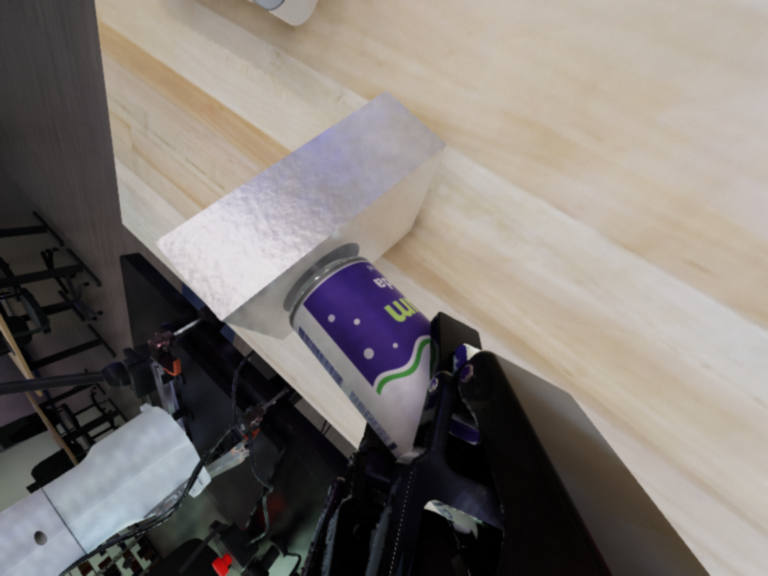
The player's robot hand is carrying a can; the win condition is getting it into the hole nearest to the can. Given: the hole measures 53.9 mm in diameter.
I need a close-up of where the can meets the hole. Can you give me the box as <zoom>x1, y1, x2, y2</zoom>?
<zoom>190, 200, 530, 540</zoom>
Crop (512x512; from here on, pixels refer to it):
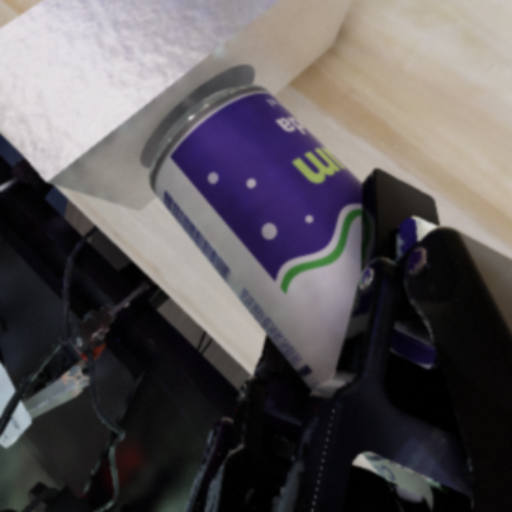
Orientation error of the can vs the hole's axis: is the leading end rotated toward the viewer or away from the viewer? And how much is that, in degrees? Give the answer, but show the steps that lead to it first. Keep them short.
If it were straight, the can would be seen about 75° from end-on
It's seen about 64° from end-on
Its back end leans 75 - 64 = 11° toward the viewer, so its leading end points away from the viewer
Answer: Away, 11 deg
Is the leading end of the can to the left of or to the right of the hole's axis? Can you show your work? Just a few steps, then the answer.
Leading end at (206, 133), hole at (201, 118)
Gap along the axis ≈ 6.7 mm
Pushed straight in, it lands at (194, 120)
Its miss has a component of 6.8 px to the left
Scale that way ≈ 2.75 px/mm
Offset = 6.8 / 2.75 = 2.5 mm
Answer: Left
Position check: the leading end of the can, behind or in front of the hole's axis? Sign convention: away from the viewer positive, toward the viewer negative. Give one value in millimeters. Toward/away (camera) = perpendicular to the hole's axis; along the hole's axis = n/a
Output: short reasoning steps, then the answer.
Leading end at (206, 133), hole at (201, 118)
Gap along the axis ≈ 6.7 mm
Pushed straight in, it lands at (194, 120)
Its miss has a component of 3.0 px toward the viewer
Scale that way ≈ 0.82 px/mm
Offset = 3.0 / 0.82 = 3.7 mm
Answer: -3.7
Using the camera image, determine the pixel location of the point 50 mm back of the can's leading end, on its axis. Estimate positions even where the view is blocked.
(301, 237)
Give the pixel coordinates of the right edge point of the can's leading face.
(254, 91)
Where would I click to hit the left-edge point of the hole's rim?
(145, 167)
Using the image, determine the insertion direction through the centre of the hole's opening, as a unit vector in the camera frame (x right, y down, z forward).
[-0.69, -0.71, 0.12]
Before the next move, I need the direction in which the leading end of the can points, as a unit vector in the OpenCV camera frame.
[-0.67, -0.67, 0.30]
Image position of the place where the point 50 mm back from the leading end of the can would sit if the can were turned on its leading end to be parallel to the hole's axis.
(303, 236)
